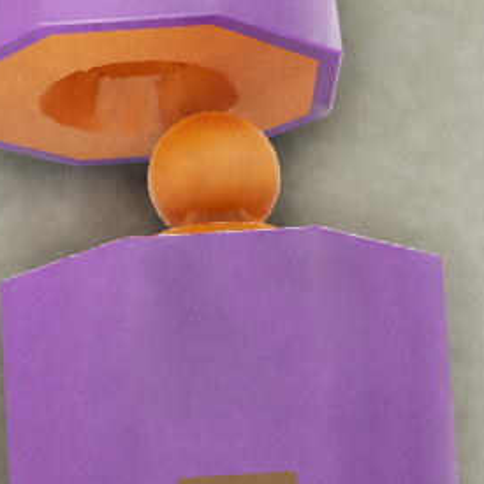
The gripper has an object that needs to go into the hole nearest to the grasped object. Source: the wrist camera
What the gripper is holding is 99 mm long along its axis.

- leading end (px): (210,116)
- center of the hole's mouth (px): (140,97)
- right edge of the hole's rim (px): (237,91)
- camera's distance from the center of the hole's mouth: 13.7 cm
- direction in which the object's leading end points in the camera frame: [-0.06, -0.94, 0.33]
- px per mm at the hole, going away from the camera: 4.1
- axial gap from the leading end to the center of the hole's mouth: 2.9 mm
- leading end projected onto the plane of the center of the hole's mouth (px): (207,84)
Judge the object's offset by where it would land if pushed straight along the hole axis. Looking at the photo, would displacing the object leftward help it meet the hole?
Yes
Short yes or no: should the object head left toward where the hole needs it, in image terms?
Yes
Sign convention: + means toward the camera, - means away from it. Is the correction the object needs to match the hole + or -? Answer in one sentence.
The correction is -.
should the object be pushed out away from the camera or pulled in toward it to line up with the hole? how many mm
pushed out away from the camera, 2.3 mm
